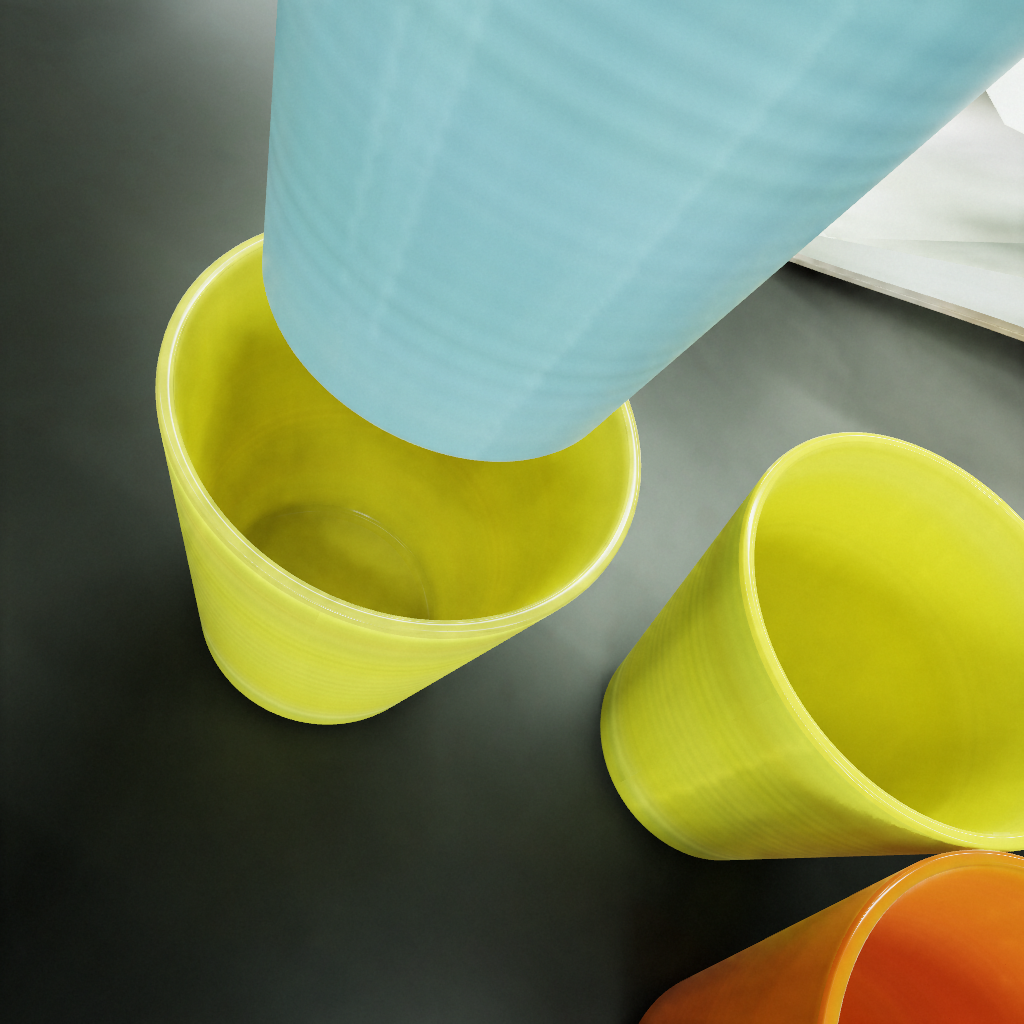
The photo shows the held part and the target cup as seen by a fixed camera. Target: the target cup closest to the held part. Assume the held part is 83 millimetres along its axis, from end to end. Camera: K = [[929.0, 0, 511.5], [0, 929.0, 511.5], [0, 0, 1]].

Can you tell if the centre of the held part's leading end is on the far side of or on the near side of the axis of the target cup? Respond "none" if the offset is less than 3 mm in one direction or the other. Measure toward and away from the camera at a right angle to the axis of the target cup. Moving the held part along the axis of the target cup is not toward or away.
Far side
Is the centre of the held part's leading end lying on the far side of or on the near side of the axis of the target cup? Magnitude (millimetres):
6 mm to the far side
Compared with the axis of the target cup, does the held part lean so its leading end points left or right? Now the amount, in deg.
2° left
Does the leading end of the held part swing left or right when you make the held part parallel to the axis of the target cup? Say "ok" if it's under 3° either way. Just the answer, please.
ok
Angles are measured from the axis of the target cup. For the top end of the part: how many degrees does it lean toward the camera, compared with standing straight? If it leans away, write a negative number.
-4°
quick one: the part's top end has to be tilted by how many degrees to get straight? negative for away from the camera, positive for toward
+4°
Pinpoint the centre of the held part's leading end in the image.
(449, 311)
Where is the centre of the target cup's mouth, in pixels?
(420, 402)
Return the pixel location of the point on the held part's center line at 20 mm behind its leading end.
(502, 208)
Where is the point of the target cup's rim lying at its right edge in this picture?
(627, 499)
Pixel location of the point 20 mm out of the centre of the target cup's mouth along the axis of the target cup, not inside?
(458, 320)
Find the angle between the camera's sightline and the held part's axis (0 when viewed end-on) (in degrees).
49
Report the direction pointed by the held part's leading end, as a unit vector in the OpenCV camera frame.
[-0.40, 0.52, 0.76]
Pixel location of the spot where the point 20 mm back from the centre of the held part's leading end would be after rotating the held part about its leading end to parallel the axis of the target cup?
(494, 211)
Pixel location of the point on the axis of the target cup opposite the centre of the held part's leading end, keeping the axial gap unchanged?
(448, 342)
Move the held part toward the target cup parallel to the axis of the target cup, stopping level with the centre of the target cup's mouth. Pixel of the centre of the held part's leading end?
(421, 373)
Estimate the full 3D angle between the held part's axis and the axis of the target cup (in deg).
5
